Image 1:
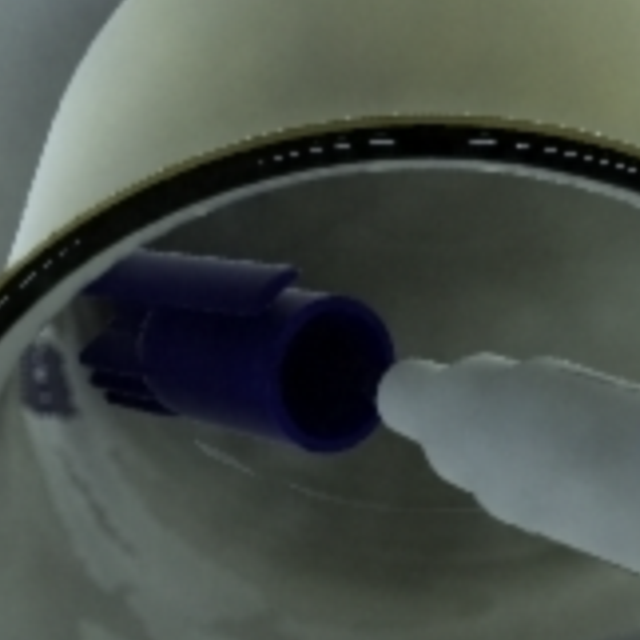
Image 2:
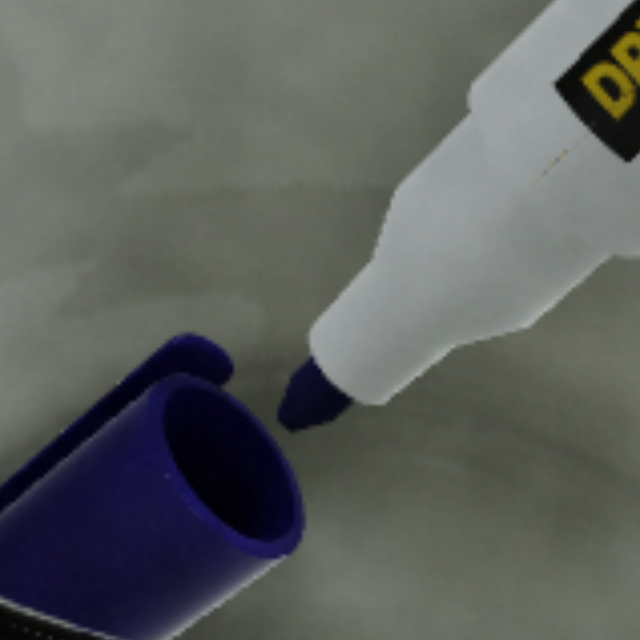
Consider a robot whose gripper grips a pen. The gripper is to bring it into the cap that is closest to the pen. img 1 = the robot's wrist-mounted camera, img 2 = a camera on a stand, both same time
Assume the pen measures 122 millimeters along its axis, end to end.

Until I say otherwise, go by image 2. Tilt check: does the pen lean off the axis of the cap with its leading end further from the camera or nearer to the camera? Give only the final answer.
Further

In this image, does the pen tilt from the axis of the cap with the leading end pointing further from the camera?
Yes

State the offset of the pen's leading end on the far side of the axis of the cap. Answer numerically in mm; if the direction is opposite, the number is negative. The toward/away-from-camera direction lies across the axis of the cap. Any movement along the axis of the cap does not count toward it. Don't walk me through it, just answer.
0.1

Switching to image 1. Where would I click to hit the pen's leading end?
x=368, y=380

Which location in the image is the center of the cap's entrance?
x=334, y=375

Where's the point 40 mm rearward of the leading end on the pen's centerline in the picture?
x=612, y=470

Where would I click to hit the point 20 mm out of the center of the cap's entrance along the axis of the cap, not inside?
x=459, y=399

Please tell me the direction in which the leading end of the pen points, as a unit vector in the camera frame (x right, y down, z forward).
[-0.52, -0.17, 0.84]

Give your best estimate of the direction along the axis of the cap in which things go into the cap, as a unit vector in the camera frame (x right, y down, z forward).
[-0.60, -0.09, 0.80]

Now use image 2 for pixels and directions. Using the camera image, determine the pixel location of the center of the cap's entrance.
x=229, y=462

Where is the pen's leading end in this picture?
x=283, y=424

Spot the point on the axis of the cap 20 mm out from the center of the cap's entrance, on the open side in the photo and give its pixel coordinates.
x=431, y=306

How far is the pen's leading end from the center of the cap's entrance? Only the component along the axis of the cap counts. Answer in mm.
5.4 mm

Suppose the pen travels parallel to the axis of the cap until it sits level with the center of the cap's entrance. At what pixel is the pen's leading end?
x=232, y=464

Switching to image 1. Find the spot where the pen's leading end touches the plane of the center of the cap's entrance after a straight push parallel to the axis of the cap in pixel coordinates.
x=336, y=374
